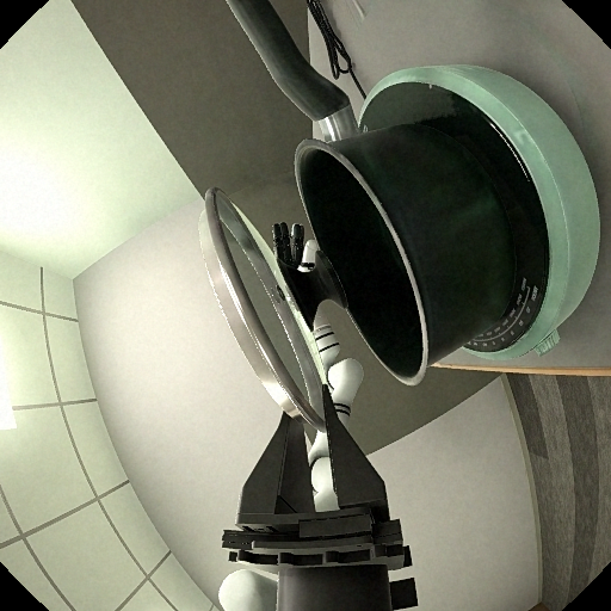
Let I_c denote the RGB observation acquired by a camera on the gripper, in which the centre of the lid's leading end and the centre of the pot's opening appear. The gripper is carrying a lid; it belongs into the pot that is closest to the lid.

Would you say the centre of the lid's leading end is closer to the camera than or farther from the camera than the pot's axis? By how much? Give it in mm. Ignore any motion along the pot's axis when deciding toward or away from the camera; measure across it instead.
Unclear from this view: somewhere between 4.0 mm closer and 12.0 mm farther. I'd look again from closer, or from another side.

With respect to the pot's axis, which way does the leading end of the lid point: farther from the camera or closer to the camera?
Closer
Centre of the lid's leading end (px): [336, 277]
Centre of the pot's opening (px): [351, 268]
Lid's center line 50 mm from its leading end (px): [276, 306]
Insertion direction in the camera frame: [0.91, -0.41, 0.03]
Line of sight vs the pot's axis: 76 degrees
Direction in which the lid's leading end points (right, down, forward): [0.90, -0.43, -0.02]
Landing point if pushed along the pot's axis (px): [350, 270]
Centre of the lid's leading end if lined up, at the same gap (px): [337, 274]
